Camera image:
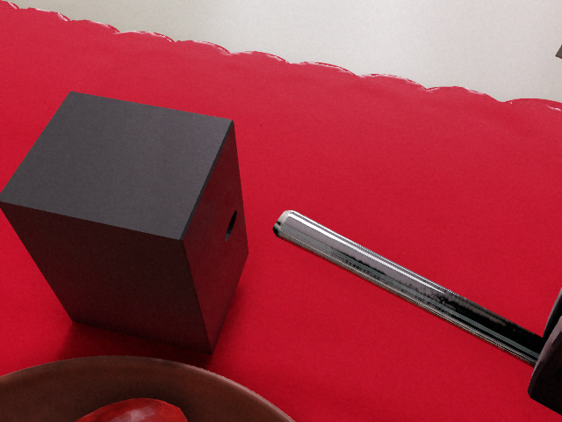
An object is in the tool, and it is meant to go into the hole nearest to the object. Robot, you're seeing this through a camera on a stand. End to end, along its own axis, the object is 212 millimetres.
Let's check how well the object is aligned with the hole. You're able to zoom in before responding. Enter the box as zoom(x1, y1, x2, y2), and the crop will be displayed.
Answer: zoom(220, 80, 420, 280)
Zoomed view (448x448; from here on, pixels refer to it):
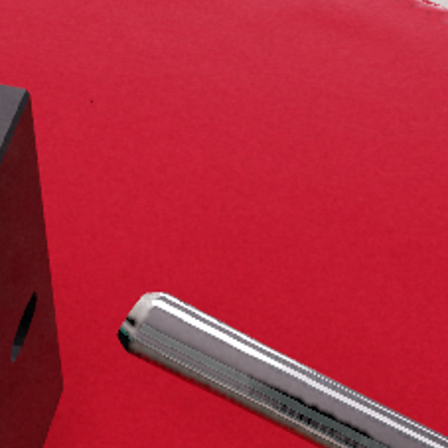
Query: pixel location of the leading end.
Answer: (132, 314)
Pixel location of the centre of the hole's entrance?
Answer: (24, 326)
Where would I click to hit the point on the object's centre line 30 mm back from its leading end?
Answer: (332, 419)
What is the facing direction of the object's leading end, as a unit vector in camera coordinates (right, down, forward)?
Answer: [-0.86, -0.44, 0.26]
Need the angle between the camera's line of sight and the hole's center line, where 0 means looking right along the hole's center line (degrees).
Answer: 76°
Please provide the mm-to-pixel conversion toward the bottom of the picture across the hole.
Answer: 7.2
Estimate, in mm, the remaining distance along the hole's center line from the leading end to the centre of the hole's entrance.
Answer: 15.2 mm
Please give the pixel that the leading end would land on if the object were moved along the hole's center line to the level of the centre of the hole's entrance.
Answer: (23, 292)
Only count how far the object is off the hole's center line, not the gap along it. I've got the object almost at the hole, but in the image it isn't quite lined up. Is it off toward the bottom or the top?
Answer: top
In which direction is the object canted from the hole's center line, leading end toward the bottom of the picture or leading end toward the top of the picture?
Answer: up
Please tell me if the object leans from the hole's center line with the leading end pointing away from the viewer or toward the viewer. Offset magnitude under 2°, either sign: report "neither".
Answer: away
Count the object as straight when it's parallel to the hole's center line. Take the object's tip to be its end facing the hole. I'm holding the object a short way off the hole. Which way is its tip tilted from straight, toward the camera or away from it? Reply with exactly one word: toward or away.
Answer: away
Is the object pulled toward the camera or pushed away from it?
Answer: pulled
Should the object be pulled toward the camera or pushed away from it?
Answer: pushed
